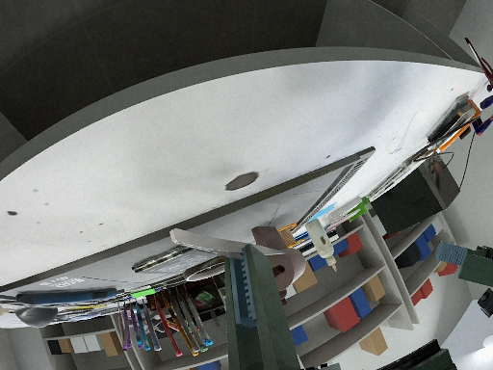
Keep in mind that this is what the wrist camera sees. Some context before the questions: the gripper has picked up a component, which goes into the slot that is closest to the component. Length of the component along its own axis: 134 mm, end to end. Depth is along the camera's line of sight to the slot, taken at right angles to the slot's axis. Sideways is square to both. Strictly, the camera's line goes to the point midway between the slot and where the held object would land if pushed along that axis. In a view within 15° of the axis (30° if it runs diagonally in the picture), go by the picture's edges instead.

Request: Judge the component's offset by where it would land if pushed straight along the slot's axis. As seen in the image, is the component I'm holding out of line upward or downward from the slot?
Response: upward
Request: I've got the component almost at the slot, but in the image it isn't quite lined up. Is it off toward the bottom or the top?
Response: top
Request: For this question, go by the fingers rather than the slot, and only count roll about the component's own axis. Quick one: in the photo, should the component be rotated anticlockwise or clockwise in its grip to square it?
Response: It should be rotated clockwise in its grip.
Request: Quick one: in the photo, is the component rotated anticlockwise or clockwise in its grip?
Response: It's rotated anticlockwise in its grip.
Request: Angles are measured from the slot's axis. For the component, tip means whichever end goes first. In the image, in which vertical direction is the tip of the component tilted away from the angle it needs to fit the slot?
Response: Down
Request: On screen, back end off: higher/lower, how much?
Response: Higher, 10°
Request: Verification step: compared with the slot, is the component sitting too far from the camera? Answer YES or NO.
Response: NO
